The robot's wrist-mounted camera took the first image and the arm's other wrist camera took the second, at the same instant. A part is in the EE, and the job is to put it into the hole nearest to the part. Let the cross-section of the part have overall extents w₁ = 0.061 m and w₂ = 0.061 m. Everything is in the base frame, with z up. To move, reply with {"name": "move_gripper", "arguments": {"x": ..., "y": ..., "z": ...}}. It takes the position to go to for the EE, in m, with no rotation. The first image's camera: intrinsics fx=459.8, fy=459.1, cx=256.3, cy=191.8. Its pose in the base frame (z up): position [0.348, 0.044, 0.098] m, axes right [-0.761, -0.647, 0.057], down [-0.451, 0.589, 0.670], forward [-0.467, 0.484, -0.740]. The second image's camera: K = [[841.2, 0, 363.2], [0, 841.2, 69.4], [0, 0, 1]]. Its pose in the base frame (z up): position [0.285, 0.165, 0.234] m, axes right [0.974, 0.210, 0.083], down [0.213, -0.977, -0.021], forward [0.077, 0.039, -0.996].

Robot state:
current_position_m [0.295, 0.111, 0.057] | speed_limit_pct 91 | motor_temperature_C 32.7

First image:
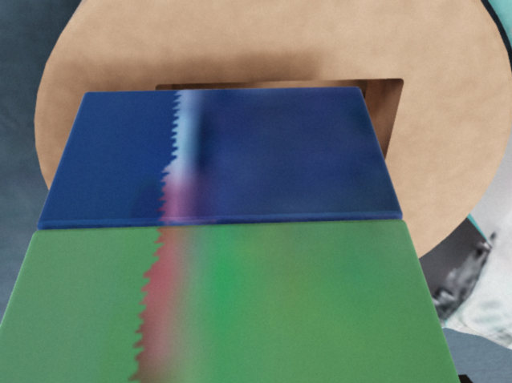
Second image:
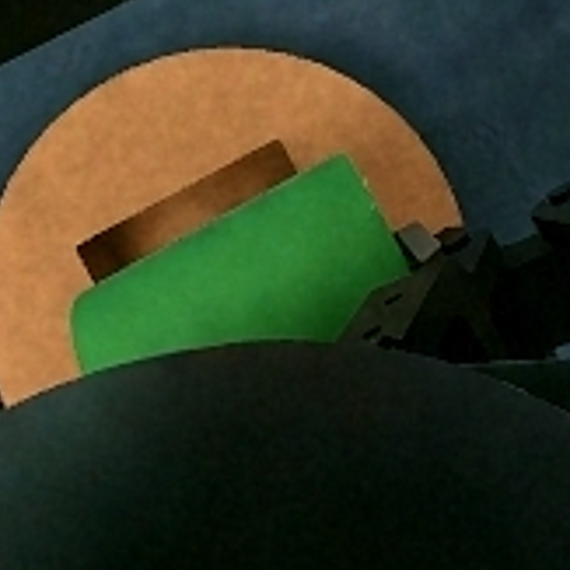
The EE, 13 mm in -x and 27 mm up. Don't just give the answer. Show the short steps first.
Now at [0.295, 0.111, 0.057]
Move by [-0.013, 0.000, 0.027]
x: 0.295 - 0.013 = 0.282
y: 0.111 + 0.000 = 0.111
z: 0.057 + 0.027 = 0.084
Answer: {"name": "move_gripper", "arguments": {"x": 0.282, "y": 0.111, "z": 0.084}}
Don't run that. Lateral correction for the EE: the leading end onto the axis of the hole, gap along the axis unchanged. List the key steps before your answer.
Now at [0.295, 0.111, 0.057]
Move by [-0.017, -0.002, 0.000]
x: 0.295 - 0.017 = 0.278
y: 0.111 - 0.002 = 0.109
z: 0.057 + 0.000 = 0.057
Answer: {"name": "move_gripper", "arguments": {"x": 0.278, "y": 0.109, "z": 0.057}}
